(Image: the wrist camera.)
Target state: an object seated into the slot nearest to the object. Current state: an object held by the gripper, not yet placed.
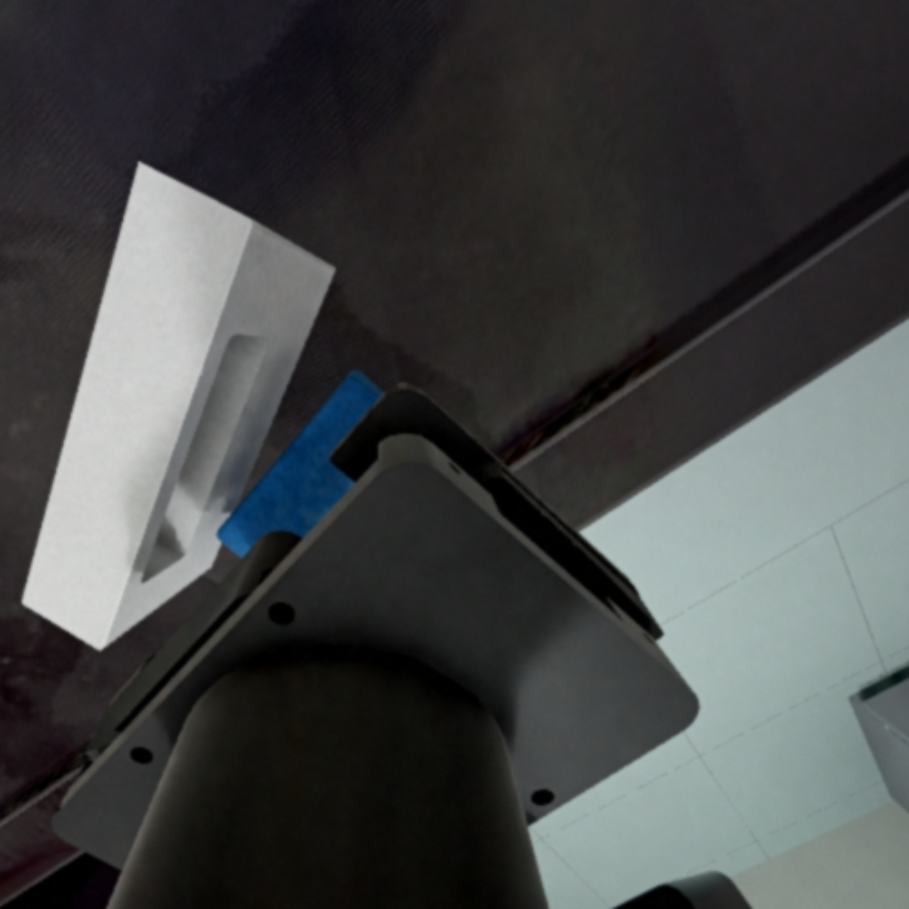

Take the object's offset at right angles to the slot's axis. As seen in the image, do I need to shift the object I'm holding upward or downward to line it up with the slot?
downward
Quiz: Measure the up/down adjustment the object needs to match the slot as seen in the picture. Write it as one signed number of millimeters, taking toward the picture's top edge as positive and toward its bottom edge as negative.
-14.7 mm
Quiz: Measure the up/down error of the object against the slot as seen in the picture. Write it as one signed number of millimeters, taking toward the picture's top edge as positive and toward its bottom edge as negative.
+14.7 mm
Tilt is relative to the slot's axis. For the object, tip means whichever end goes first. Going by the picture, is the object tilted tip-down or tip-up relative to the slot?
tip-up
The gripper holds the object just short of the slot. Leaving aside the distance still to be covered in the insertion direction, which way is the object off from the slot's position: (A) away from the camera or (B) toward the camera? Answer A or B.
A
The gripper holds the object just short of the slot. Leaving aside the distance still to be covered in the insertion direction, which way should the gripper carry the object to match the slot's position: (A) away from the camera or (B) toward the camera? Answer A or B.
B
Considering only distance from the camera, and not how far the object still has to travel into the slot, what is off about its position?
It is too far from the camera
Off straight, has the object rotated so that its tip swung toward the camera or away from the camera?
Toward the camera
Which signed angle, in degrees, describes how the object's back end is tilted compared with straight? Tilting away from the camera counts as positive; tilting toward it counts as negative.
+15°
